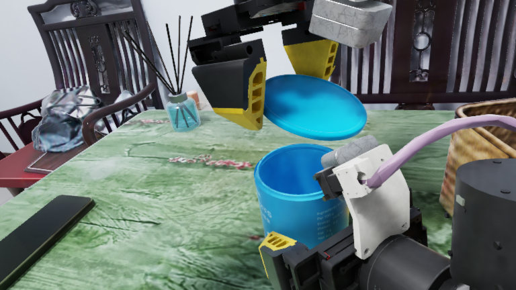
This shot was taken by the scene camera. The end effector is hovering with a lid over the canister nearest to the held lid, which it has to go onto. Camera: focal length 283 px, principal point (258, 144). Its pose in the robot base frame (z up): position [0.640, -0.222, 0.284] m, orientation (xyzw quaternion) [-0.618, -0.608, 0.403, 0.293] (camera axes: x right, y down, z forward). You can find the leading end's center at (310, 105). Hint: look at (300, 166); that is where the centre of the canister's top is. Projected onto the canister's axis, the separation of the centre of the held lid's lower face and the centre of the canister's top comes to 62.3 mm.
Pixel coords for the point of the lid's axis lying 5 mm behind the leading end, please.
(311, 100)

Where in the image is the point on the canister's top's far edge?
(299, 143)

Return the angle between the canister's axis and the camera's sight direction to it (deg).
54

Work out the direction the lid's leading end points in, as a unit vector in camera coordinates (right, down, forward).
[-0.15, 0.75, 0.64]

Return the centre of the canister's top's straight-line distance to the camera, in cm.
28.9 cm

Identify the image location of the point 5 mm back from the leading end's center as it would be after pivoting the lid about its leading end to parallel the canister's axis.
(310, 100)

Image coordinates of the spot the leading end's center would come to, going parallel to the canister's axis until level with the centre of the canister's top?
(313, 161)

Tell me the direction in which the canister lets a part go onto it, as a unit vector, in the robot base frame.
[0.00, 0.00, -1.00]

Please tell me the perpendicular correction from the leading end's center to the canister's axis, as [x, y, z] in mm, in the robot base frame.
[6.1, -13.6, 0.0]

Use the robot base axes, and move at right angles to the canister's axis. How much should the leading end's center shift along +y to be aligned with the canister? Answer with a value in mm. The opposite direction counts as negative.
-13.6

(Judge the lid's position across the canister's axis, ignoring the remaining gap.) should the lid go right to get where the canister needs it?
no

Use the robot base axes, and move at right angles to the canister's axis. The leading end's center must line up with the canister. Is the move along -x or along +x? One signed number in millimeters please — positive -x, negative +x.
-6.1

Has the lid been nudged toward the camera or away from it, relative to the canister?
Away from it

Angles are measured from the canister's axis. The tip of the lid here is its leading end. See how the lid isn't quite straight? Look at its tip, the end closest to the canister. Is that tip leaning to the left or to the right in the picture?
Left

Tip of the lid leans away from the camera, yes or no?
Yes

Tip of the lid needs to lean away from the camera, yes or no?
No

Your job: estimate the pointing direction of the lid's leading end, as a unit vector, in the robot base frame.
[-0.15, -0.29, -0.94]

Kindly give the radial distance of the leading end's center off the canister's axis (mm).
14.9
